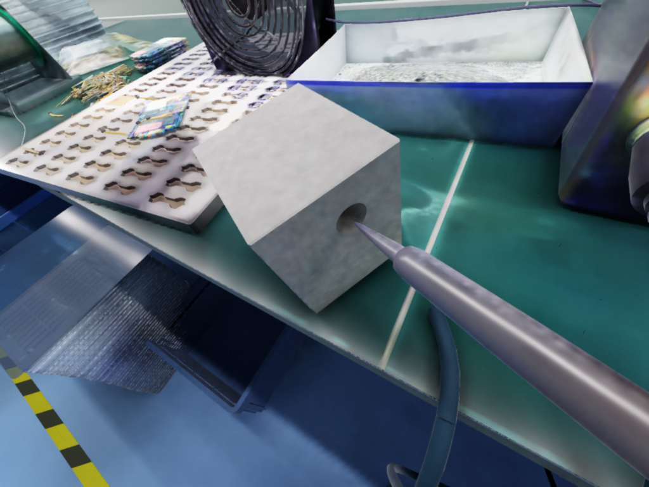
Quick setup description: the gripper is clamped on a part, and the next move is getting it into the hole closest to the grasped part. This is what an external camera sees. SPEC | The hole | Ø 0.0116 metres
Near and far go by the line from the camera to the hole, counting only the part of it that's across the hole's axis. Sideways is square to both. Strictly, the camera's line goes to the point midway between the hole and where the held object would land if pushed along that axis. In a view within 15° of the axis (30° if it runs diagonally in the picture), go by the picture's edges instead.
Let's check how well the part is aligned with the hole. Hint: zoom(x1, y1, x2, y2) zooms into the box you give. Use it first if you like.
zoom(300, 180, 410, 290)
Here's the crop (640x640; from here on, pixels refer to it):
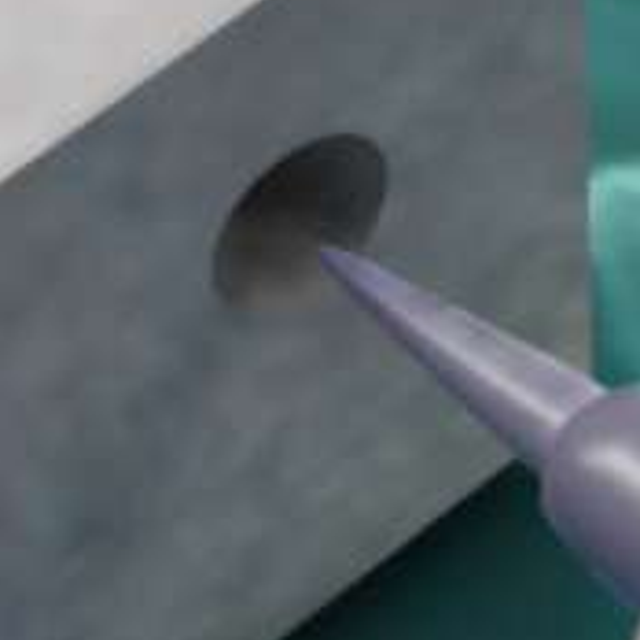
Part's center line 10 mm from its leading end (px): (430, 330)
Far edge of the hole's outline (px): (343, 268)
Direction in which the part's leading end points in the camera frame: [-0.46, -0.46, 0.76]
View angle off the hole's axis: 56°
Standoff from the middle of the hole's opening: 1 mm
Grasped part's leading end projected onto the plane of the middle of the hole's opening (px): (299, 231)
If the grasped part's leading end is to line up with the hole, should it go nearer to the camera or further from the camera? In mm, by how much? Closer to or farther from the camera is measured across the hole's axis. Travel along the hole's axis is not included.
0 mm
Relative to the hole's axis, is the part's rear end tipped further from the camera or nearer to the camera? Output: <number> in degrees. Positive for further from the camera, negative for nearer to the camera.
-14
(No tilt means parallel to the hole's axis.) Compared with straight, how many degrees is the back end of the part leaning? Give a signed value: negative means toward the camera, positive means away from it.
-14°
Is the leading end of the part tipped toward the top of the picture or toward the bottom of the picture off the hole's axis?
Down
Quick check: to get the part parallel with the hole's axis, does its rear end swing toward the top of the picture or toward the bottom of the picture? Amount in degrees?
5° down
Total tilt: 15°
